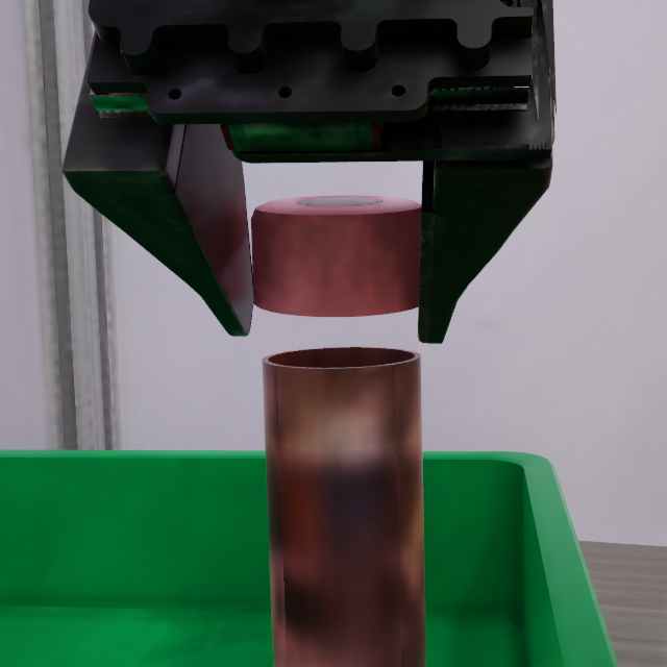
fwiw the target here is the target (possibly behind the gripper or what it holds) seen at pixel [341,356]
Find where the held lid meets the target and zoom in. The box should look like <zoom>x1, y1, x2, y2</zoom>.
<zoom>160, 120, 450, 410</zoom>
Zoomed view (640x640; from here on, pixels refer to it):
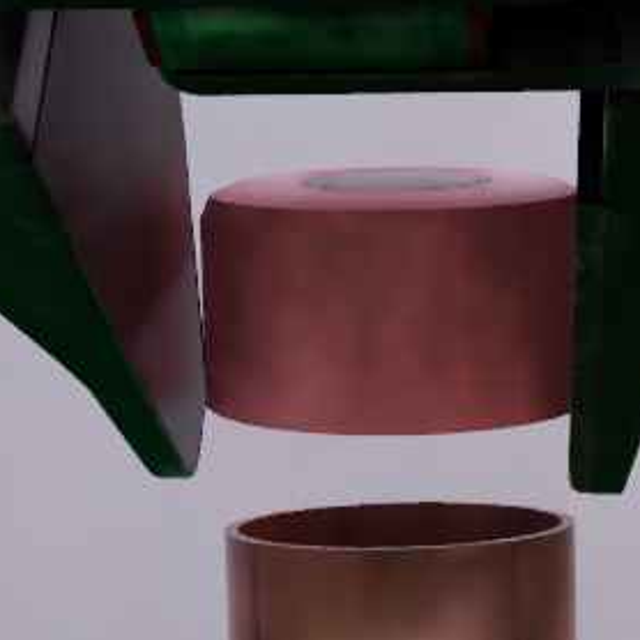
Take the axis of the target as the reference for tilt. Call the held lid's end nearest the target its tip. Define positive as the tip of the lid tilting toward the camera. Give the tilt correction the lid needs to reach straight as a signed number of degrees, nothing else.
6
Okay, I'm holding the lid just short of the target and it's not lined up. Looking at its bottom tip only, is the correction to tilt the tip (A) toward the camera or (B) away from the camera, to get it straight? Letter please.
A
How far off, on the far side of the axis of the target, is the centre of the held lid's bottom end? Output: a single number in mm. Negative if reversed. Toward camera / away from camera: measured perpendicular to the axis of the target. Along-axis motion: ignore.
-3
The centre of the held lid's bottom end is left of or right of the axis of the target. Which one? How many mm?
0 mm
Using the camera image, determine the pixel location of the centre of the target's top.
[399, 523]
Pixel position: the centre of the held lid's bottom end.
[397, 397]
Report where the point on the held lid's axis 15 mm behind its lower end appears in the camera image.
[395, 268]
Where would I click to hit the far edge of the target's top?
[398, 501]
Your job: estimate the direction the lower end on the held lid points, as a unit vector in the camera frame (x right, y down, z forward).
[0.02, 0.98, 0.22]
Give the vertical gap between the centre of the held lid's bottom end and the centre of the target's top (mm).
15
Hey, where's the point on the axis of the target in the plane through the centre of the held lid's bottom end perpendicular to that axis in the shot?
[395, 395]
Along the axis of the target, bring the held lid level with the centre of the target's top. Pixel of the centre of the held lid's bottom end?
[401, 527]
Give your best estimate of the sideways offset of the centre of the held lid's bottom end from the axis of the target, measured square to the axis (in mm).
3
